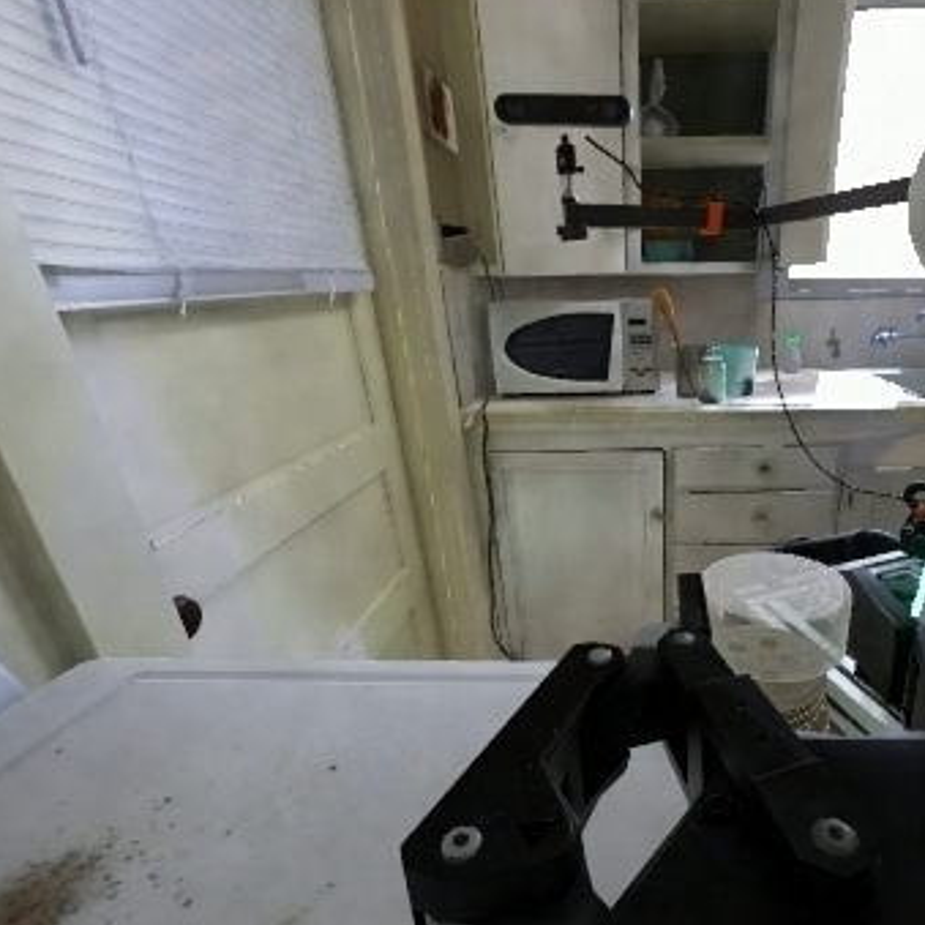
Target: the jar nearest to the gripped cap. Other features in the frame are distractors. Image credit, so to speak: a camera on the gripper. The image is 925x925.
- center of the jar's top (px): [760, 658]
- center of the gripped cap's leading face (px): [769, 635]
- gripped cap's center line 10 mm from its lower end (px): [771, 607]
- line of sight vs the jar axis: 54°
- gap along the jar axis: 8.6 mm
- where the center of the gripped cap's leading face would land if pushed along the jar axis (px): [768, 659]

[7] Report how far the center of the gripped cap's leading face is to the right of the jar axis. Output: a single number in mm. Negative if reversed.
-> 2.3

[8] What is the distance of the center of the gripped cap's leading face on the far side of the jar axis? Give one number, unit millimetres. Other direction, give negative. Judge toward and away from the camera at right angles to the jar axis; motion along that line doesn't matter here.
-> -0.2

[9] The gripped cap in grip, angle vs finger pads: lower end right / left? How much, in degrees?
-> 0°
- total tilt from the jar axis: 0°
